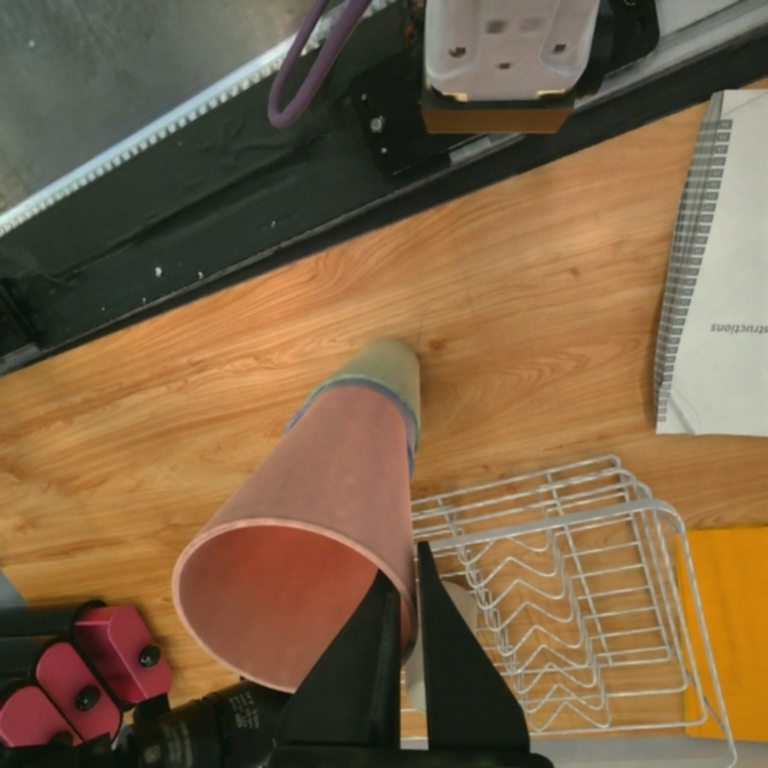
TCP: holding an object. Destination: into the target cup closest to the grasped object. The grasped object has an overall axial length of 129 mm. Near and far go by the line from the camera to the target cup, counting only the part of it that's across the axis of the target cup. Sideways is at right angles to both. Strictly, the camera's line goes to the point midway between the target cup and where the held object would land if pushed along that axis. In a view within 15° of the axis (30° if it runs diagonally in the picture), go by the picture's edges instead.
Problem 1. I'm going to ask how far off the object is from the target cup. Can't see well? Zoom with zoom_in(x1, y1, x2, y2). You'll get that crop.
zoom_in(130, 260, 590, 720)
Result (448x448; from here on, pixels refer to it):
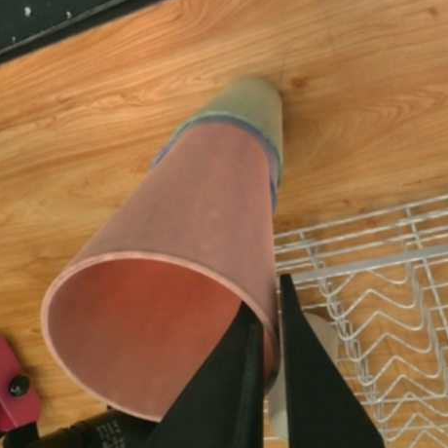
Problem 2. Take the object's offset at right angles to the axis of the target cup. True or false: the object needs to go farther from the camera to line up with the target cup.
True
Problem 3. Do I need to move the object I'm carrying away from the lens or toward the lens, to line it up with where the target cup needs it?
I need to move it away from the lens.
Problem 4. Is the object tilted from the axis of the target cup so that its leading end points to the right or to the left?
left
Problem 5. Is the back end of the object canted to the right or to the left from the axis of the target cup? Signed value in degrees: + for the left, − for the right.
-4
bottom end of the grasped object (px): [220, 165]
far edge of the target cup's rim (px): [189, 238]
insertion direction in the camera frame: [0.18, -0.39, 0.90]
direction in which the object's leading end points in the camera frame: [0.11, -0.42, 0.90]
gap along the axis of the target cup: 2.9 mm
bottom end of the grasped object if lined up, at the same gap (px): [209, 197]
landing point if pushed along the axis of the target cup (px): [221, 162]
